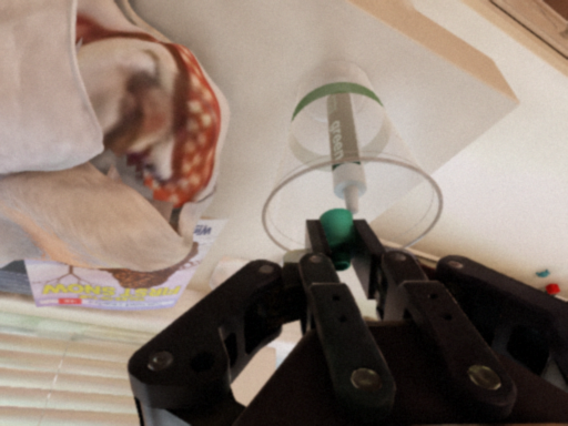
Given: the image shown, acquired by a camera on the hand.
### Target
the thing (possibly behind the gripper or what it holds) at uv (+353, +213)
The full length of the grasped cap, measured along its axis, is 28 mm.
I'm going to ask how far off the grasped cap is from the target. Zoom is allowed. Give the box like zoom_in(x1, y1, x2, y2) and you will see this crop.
zoom_in(270, 160, 390, 280)
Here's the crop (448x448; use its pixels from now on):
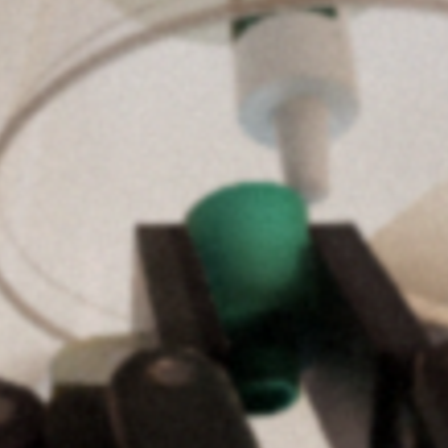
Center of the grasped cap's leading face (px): (243, 217)
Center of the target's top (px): (310, 201)
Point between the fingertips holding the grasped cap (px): (240, 290)
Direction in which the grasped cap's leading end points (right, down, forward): [0.01, -0.81, 0.59]
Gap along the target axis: 2.9 mm
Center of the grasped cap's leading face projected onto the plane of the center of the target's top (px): (241, 199)
